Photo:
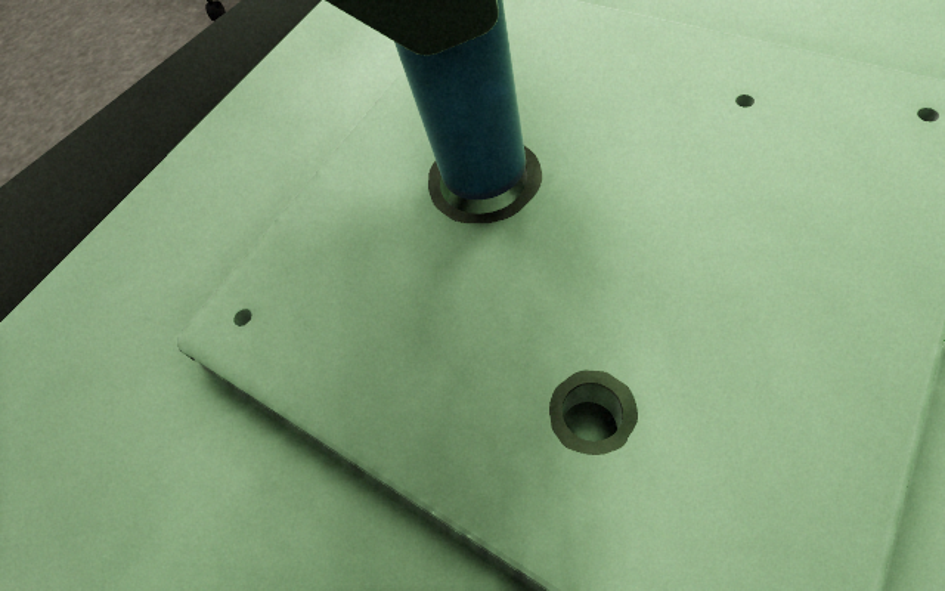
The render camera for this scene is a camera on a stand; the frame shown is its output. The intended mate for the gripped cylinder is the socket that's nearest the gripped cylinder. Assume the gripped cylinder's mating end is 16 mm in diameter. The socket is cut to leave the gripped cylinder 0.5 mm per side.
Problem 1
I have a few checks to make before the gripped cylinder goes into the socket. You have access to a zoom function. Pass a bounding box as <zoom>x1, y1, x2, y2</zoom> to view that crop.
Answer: <zoom>320, 10, 610, 300</zoom>
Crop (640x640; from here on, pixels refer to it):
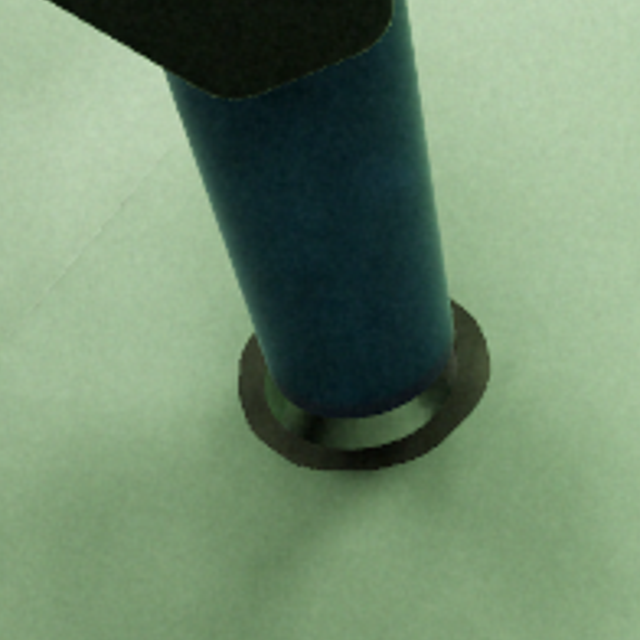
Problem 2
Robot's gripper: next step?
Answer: It's lined up and straight, so guide it straight in.
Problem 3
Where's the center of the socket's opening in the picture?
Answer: (359, 369)
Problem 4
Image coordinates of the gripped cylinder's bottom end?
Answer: (360, 347)
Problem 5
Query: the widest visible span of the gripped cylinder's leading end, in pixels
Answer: 189 px
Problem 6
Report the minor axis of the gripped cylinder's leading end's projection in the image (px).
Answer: 141 px
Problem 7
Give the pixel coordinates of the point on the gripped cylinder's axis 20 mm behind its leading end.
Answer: (314, 154)
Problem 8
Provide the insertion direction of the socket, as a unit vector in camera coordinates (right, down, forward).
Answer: [0.14, 0.47, 0.87]
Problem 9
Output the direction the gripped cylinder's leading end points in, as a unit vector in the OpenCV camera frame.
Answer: [0.18, 0.47, 0.86]
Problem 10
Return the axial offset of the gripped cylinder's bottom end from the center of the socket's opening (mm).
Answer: 3 mm
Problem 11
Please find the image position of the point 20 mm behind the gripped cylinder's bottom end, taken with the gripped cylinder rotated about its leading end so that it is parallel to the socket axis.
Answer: (324, 154)
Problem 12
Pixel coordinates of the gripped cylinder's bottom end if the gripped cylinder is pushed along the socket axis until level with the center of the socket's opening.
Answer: (365, 371)
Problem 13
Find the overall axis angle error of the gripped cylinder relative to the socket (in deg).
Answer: 2 deg
